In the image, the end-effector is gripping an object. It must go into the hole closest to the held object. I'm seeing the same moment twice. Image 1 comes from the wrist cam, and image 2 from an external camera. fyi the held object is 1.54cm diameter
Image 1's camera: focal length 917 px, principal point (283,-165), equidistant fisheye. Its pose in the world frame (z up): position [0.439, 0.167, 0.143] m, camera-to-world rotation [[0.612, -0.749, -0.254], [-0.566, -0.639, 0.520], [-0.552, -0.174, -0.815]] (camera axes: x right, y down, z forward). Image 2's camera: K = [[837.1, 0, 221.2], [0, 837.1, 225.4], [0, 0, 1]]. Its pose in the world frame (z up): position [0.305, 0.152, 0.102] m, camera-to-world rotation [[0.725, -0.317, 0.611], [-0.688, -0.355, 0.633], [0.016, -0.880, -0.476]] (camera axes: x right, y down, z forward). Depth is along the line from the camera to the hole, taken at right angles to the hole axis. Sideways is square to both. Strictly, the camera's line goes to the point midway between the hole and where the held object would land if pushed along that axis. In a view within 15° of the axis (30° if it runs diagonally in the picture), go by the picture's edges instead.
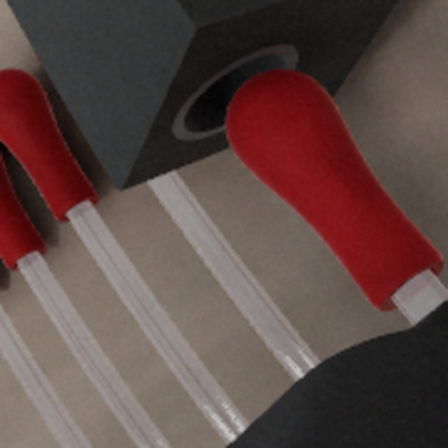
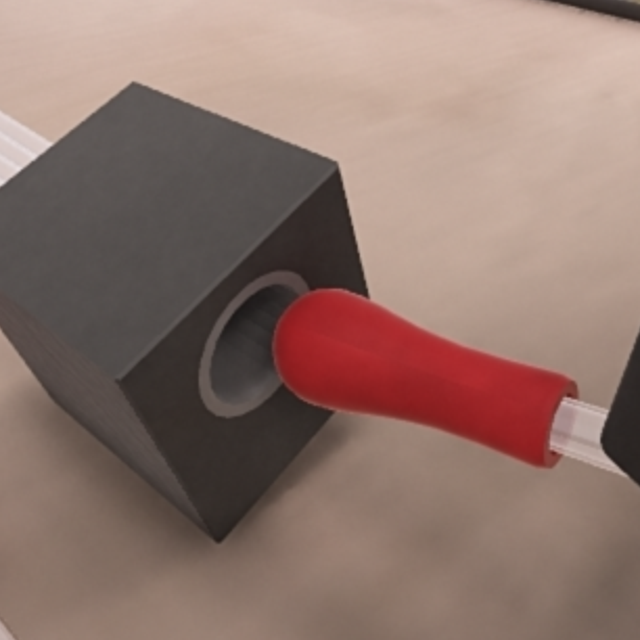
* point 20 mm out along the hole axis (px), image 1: (316,201)
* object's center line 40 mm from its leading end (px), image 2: (584,432)
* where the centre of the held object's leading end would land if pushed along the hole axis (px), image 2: (277,327)
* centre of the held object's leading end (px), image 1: (252,86)

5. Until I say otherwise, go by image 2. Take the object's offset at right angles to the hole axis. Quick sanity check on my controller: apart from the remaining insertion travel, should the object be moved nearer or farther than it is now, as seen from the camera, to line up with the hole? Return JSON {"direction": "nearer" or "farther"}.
{"direction": "nearer"}

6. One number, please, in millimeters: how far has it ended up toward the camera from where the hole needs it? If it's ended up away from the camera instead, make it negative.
-1.7 mm
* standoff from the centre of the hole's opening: 0.0014 m
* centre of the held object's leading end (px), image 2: (284,332)
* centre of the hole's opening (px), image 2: (258,345)

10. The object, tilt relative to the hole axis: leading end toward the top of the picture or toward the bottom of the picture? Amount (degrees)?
down, 10 deg

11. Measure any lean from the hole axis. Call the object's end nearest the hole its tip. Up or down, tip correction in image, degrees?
Up 10°
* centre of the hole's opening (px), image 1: (236,94)
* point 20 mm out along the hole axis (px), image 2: (376,418)
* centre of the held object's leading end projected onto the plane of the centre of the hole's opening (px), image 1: (246,78)
